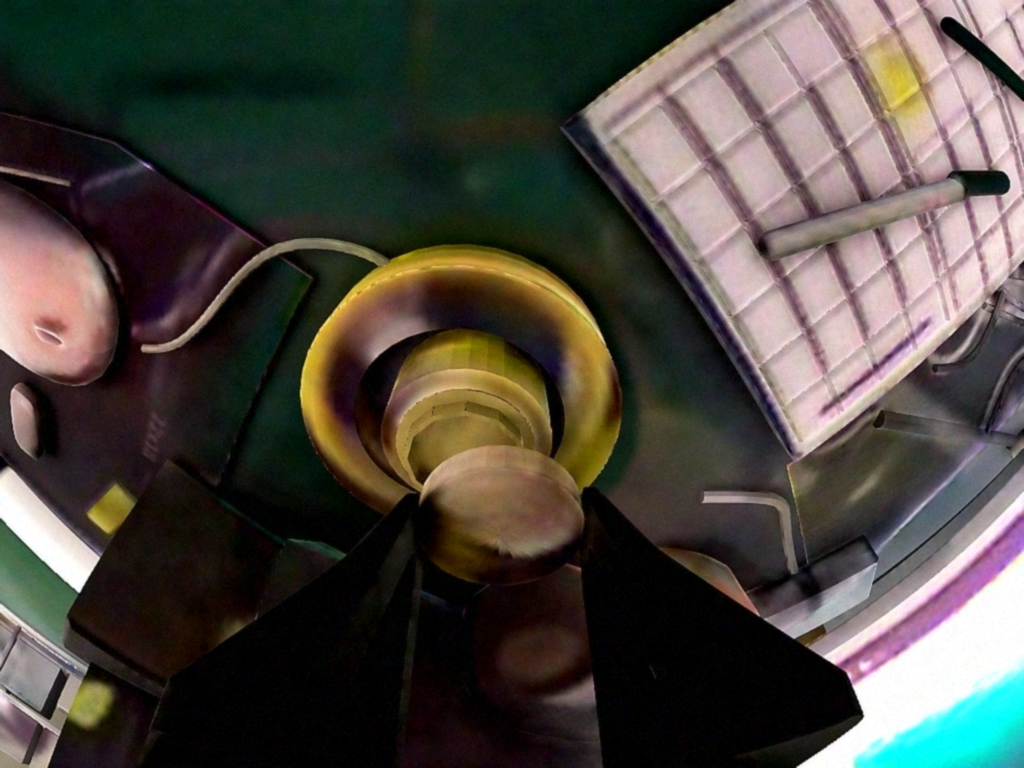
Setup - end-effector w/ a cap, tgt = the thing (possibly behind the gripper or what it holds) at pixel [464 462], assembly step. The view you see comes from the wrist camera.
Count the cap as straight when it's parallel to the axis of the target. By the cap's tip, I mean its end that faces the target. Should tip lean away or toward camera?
toward
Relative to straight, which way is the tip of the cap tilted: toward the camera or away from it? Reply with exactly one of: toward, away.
away
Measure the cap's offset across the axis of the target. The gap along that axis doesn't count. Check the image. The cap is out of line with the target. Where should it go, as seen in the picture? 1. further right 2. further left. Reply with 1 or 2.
2
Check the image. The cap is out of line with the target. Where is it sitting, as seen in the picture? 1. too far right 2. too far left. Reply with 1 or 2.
1
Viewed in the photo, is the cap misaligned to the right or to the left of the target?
Right
